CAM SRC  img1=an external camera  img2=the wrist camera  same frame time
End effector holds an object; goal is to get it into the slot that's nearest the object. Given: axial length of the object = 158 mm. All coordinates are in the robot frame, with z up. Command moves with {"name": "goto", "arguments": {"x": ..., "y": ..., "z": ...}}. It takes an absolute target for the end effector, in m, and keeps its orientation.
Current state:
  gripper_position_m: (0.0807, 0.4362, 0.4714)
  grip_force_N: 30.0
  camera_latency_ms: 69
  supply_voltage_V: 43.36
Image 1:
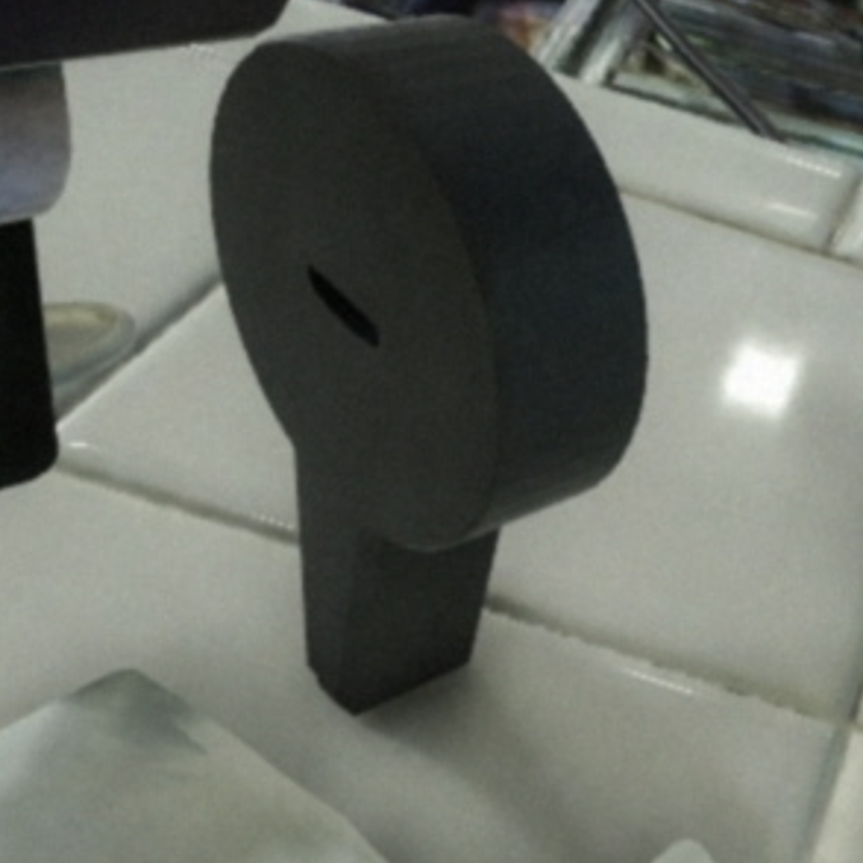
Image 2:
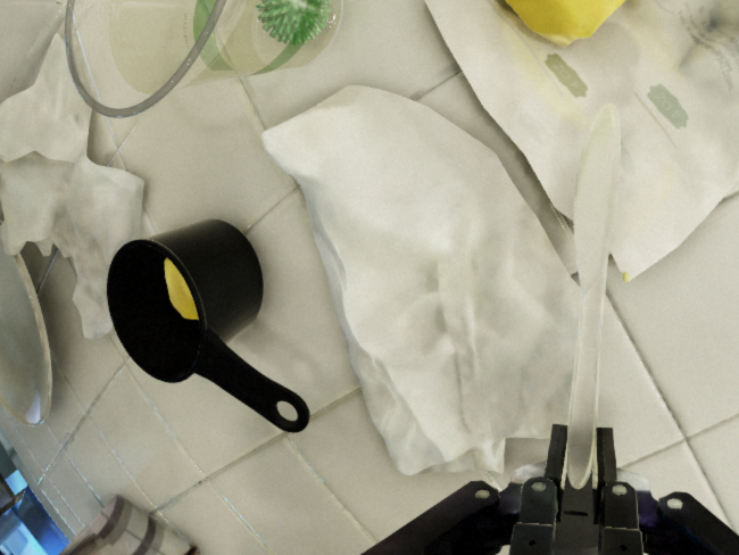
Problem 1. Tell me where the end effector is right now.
(0.0807, 0.4362, 0.4714)
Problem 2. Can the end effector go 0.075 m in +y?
{"name": "goto", "arguments": {"x": 0.0807, "y": 0.5112, "z": 0.4714}}
